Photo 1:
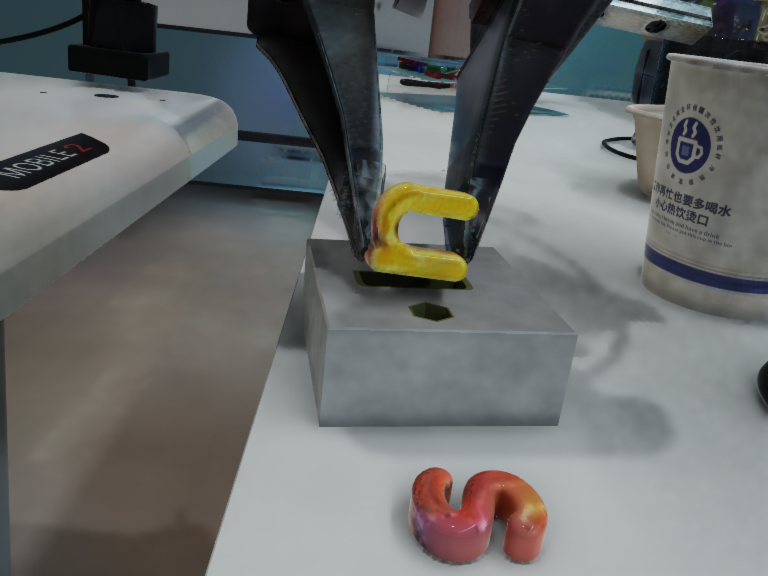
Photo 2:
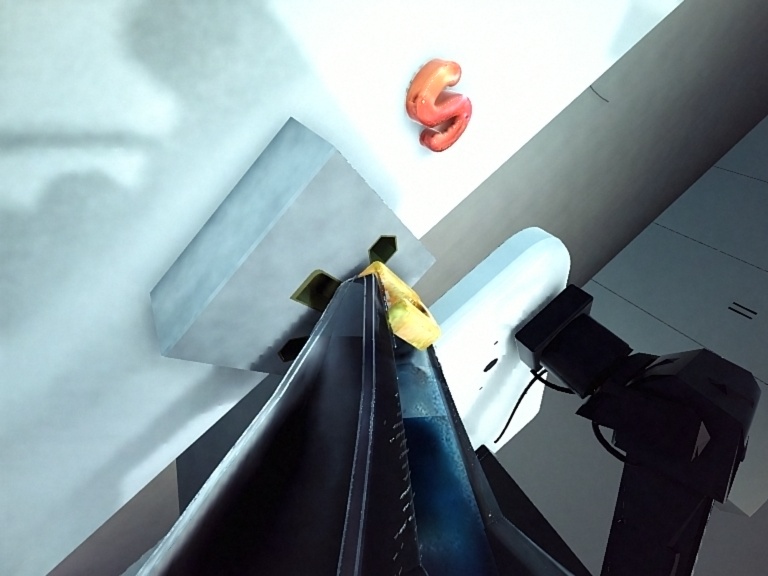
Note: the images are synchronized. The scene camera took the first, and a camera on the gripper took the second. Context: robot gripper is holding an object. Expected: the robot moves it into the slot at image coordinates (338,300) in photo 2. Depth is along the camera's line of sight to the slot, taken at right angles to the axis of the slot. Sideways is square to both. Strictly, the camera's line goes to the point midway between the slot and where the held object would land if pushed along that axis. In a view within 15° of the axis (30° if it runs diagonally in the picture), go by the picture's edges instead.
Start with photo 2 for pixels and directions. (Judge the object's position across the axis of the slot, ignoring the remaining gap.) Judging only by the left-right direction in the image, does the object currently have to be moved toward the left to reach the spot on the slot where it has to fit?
Yes
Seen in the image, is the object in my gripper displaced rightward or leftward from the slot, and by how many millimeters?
Rightward, 15 mm
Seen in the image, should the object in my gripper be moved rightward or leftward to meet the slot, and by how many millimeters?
Leftward, 15 mm
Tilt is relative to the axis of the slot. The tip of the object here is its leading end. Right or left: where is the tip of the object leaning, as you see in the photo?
right
